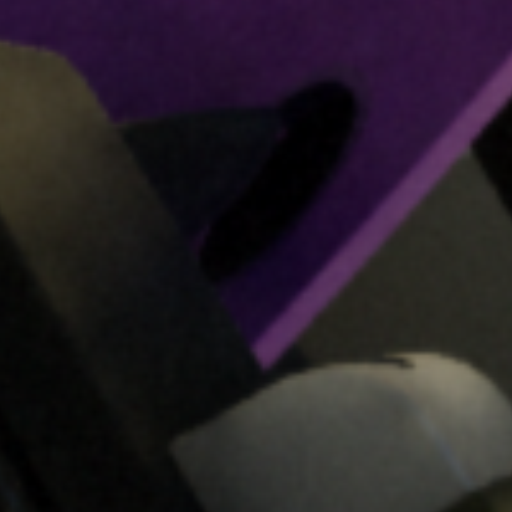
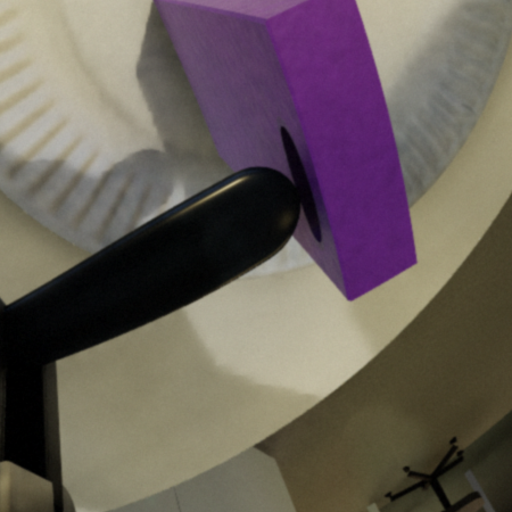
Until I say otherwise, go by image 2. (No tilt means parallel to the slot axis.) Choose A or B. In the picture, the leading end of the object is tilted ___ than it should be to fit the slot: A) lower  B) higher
B
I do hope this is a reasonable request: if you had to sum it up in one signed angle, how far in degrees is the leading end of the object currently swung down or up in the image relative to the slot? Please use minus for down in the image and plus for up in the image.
+5°
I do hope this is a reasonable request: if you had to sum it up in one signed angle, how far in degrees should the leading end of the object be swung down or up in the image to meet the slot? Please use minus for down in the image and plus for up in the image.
-5°
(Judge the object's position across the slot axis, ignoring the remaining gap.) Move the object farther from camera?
No
